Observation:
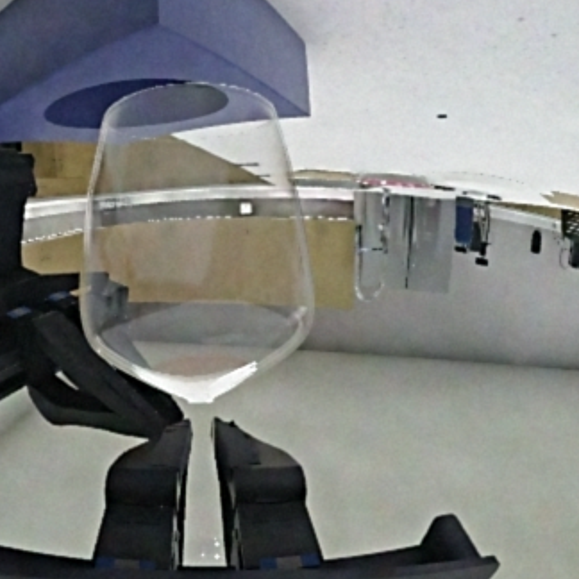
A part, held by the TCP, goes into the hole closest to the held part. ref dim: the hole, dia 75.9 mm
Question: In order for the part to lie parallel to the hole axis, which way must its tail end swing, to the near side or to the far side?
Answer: Far side

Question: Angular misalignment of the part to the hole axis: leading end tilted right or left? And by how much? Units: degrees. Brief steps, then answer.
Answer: Leading end at (189, 115)
50 mm back along its center line: (195, 244)
If it were straight, that would be at (196, 243)
The difference has a component of 1.7 px left
At about 2.67 px/mm, that's 1.7 / 2.67 = 0.6 mm
Its tail end leans asin(0.6 / 50) = 1° that way, so its leading end points right
So: Right, 1°

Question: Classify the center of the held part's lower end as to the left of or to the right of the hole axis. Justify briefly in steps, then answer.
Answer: Leading end at (189, 115), hole at (136, 108)
Gap along the axis ≈ 9.2 mm
Pushed straight in, it lands at (188, 93)
Its miss has a component of 52.5 px right
Scale that way ≈ 2.57 px/mm
Offset = 52.5 / 2.57 = 20.4 mm
So: Right
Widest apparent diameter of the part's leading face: 172 px
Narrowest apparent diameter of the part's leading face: 56 px
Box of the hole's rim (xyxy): [44, 78, 228, 128]
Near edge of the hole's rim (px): (127, 79)
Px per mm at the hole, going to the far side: 0.6
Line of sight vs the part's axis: 70°
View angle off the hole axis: 75°
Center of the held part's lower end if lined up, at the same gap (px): (137, 128)
